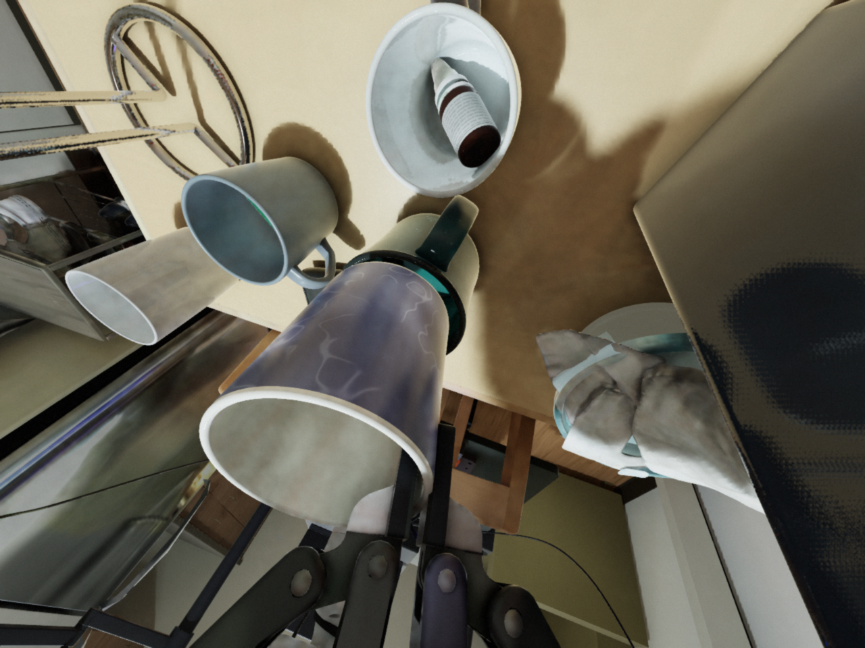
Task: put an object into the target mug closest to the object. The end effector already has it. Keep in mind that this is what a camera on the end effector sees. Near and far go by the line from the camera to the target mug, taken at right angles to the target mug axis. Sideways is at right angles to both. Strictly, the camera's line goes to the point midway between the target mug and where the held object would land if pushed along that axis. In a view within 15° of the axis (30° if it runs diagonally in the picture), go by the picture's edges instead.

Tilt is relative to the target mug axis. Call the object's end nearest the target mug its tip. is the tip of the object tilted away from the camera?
yes
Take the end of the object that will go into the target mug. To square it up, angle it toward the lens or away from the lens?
Toward the lens
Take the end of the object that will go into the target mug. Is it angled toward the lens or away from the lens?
Away from the lens
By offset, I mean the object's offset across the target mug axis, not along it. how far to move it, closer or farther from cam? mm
farther, 29.8 mm
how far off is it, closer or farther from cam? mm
closer, 29.8 mm
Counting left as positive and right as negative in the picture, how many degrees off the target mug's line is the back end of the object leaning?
-5°
